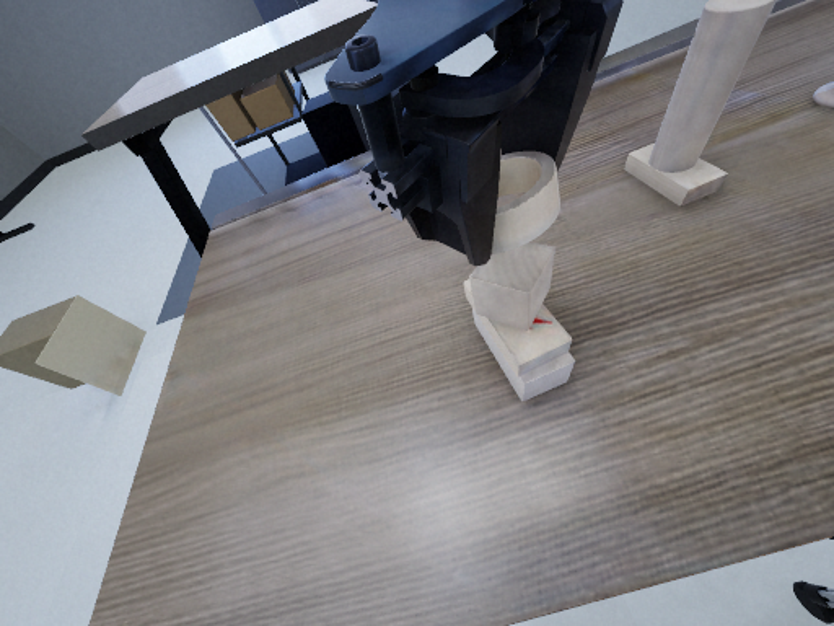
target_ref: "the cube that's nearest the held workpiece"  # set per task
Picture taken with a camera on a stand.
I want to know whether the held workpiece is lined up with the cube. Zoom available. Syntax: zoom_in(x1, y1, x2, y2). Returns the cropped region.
zoom_in(370, 120, 580, 330)
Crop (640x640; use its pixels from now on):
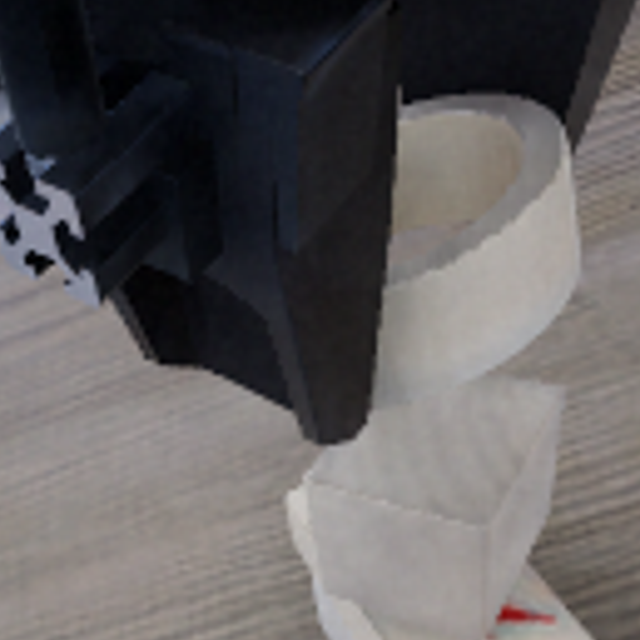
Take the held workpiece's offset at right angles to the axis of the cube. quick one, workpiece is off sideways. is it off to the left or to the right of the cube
to the left
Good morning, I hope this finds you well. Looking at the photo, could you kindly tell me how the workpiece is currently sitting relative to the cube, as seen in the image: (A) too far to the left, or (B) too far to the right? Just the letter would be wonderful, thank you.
A
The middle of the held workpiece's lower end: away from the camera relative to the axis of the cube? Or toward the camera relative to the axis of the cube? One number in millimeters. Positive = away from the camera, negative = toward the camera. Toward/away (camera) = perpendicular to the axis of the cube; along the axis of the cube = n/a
-1.0
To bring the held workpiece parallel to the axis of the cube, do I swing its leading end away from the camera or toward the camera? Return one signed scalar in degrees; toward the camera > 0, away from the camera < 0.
-6
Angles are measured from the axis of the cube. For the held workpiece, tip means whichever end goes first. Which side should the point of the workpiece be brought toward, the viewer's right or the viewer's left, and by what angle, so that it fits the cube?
The viewer's left, 11°
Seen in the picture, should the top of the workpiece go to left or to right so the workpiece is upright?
right
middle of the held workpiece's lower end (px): (402, 301)
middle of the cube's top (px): (432, 432)
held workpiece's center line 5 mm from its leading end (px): (393, 267)
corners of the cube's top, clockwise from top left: (384, 346), (567, 384), (489, 536), (299, 479)
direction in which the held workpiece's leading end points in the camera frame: [0.41, 0.63, 0.66]
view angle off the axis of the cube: 43°
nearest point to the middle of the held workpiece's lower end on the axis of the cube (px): (430, 292)
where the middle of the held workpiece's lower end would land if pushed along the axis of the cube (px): (408, 439)
